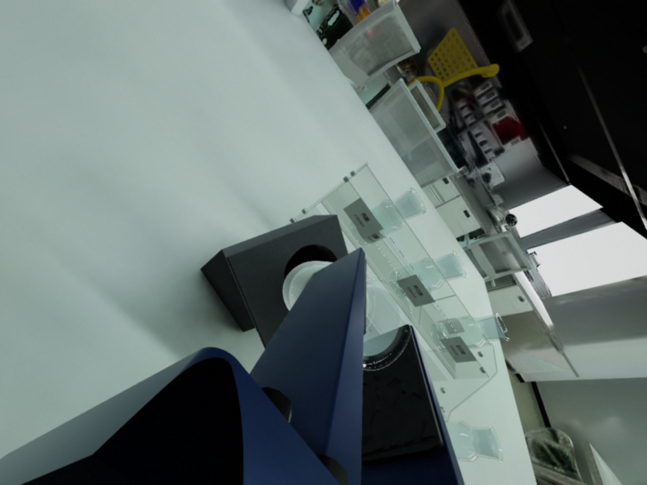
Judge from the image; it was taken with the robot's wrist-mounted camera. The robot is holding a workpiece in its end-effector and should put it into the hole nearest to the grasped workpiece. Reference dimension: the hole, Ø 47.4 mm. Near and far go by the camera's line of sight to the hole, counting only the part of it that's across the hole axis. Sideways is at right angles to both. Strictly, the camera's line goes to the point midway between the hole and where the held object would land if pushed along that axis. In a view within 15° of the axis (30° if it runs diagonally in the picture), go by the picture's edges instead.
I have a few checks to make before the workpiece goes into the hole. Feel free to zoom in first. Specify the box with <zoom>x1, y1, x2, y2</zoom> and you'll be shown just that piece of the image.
<zoom>250, 180, 470, 400</zoom>
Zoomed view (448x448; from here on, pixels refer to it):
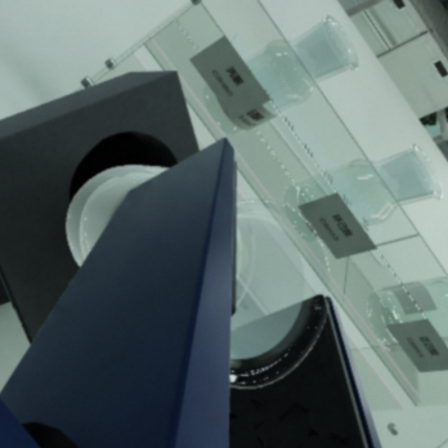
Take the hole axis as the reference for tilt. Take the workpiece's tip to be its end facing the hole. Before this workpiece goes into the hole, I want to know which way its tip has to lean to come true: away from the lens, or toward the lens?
Toward the lens
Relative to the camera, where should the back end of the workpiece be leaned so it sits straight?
Away from the camera
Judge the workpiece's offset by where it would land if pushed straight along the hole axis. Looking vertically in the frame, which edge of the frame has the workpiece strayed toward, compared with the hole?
The bottom edge
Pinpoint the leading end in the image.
[124, 224]
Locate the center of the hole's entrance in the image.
[129, 193]
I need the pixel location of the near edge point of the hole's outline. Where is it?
[79, 162]
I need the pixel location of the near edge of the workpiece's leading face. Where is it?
[74, 195]
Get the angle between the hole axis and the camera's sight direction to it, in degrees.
28°
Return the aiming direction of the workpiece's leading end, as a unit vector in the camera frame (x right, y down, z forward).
[-0.33, 0.05, 0.94]
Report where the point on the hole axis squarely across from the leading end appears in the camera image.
[135, 197]
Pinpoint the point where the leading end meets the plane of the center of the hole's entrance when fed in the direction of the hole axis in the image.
[118, 220]
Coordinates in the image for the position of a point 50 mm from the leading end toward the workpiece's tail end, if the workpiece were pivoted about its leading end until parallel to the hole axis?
[198, 274]
